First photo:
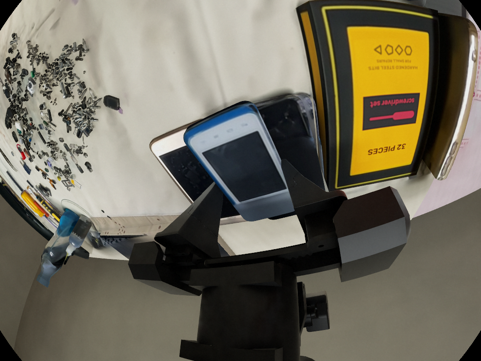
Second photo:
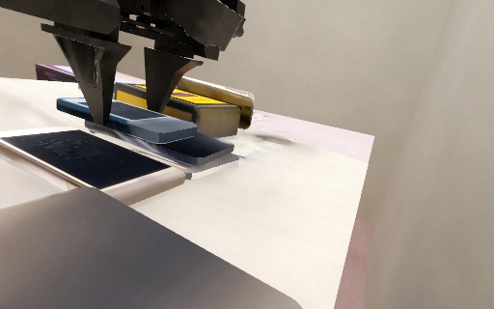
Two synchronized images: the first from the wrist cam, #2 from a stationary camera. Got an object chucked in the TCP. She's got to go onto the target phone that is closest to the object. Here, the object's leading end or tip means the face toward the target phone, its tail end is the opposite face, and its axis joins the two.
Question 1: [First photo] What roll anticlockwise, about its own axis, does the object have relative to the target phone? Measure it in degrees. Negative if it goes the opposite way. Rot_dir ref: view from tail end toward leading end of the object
1
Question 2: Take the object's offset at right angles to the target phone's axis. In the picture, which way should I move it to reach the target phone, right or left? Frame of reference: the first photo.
right
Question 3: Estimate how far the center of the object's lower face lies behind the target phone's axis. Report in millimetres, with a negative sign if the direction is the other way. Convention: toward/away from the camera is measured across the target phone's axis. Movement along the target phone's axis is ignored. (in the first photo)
-11.9
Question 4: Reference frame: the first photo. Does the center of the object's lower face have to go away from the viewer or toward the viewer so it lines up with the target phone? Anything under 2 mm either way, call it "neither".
away
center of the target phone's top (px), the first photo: (282, 174)
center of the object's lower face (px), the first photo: (249, 170)
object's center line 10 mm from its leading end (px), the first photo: (248, 177)
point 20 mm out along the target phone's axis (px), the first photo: (284, 189)
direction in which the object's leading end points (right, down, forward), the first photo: [0.06, -0.69, 0.72]
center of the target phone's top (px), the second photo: (162, 131)
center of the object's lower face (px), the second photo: (127, 122)
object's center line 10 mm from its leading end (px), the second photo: (128, 112)
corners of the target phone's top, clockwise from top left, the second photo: (79, 117), (137, 113), (237, 143), (199, 158)
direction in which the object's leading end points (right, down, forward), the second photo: [-0.20, 0.94, 0.28]
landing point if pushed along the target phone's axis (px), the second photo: (127, 128)
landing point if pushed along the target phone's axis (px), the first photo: (249, 166)
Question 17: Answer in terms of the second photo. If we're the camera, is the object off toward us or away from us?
toward us
